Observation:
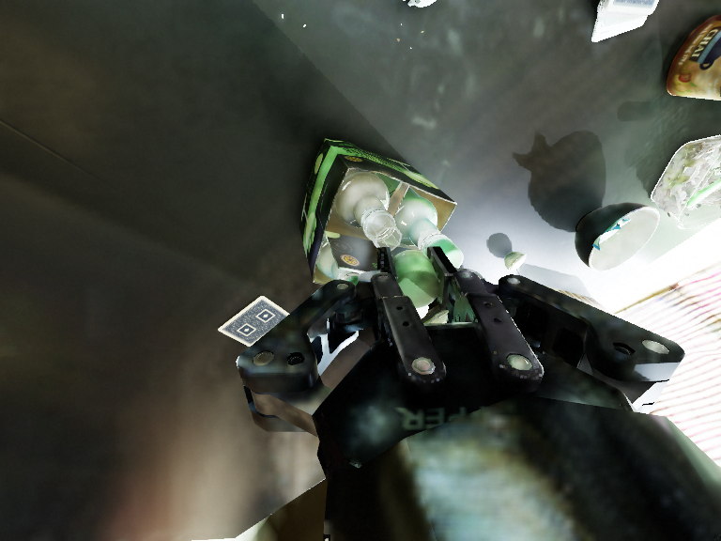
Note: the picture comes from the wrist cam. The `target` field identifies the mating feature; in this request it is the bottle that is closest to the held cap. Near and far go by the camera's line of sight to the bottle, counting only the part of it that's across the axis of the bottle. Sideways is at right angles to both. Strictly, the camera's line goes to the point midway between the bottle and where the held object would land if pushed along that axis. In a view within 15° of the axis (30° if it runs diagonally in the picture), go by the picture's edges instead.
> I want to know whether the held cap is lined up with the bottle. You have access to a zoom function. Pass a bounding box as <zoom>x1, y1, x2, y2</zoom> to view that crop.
<zoom>350, 210, 460, 320</zoom>
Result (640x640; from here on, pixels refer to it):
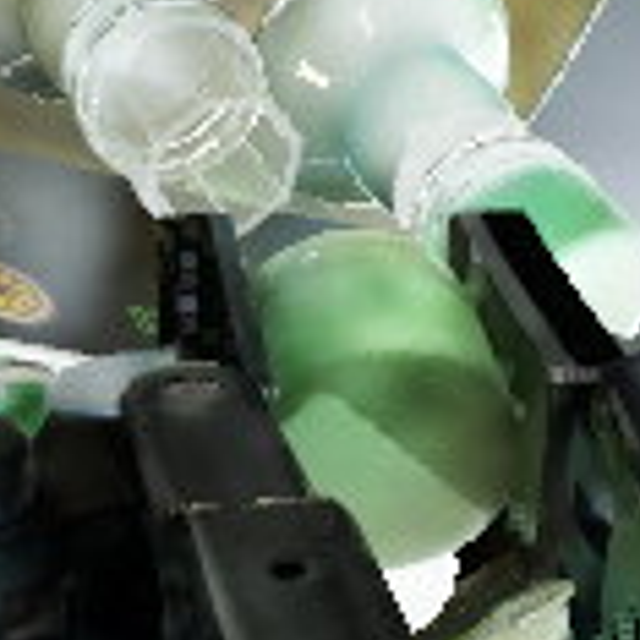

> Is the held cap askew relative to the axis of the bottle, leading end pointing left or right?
right

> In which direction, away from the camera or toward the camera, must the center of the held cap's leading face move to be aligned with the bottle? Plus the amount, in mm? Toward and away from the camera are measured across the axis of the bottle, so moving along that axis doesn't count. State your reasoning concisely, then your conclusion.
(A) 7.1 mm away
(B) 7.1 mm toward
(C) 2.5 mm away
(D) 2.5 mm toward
Leading end at (345, 338), bottle at (222, 171)
Gap along the axis ≈ 37.8 mm
Pushed straight on, it lands at (219, 153)
Its miss has a component of 16.7 px toward the camera
Scale that way ≈ 6.72 px/mm
Offset = 16.7 / 6.72 = 2.5 mm
So: C

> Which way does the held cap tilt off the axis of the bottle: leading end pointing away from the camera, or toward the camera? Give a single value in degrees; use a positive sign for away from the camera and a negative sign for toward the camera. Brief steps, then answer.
If it were straight, the held cap would be seen about 44° from end-on
It's seen about 32° from end-on
Its back end leans 44 - 32 = 12° toward the camera, so its leading end points away from the camera
So: 12
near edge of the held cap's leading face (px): (288, 245)
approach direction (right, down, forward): [-0.26, -0.58, 0.77]
